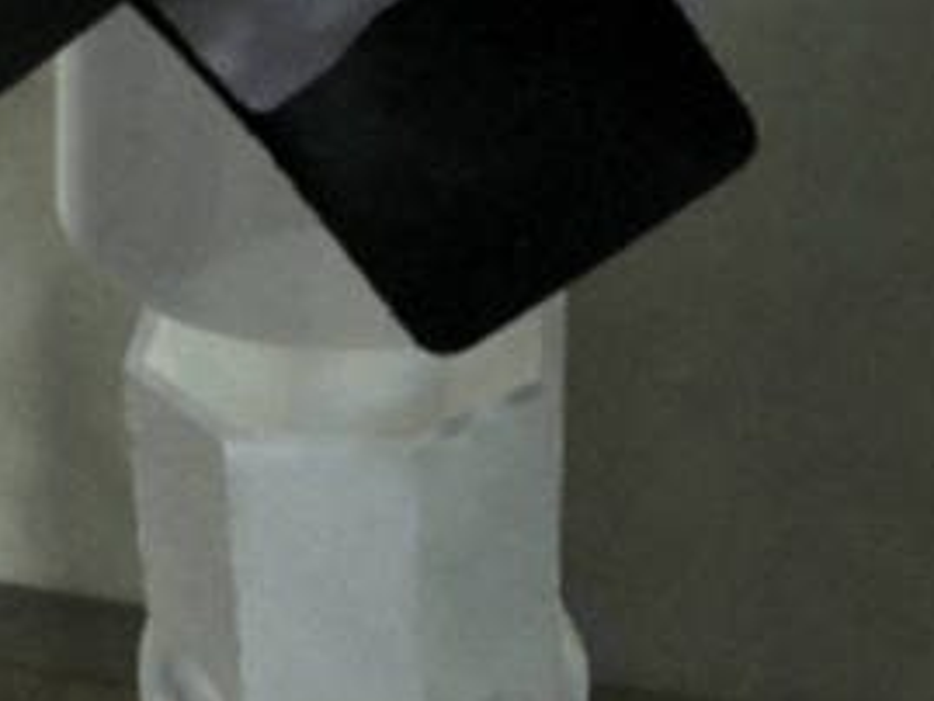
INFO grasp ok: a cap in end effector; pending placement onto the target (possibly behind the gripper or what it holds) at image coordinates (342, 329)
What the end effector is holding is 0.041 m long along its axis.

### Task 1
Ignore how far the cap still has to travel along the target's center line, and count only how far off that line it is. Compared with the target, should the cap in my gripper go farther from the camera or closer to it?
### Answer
It should go closer to the camera.

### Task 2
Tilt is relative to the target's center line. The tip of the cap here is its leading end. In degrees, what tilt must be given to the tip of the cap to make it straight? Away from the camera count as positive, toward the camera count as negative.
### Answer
-6°

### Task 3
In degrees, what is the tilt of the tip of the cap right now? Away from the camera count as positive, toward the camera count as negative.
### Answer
+6°

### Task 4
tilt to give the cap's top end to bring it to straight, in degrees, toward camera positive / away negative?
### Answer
-6°

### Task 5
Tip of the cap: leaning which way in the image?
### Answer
Left

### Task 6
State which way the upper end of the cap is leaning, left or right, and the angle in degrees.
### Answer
Right, 5 degrees

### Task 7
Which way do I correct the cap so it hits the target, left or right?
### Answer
right

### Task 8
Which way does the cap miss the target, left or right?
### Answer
left
